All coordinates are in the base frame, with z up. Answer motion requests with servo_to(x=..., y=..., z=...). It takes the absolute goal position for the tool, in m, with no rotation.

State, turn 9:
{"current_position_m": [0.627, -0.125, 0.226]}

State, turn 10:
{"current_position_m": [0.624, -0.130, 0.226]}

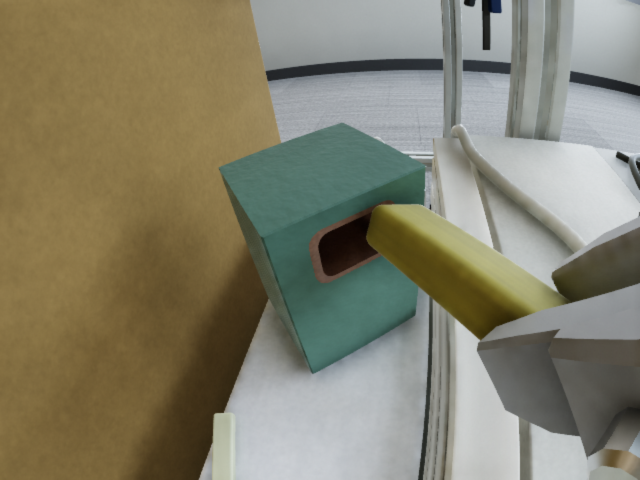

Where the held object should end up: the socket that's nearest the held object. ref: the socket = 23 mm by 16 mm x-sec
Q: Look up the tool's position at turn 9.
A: [0.627, -0.125, 0.226]
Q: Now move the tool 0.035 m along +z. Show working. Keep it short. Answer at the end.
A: Now at [0.624, -0.130, 0.226]
Move by [0.000, 0.000, 0.035]
x: 0.624 + 0.000 = 0.624
y: -0.130 + 0.000 = -0.130
z: 0.226 + 0.035 = 0.261
So: servo_to(x=0.624, y=-0.130, z=0.261)
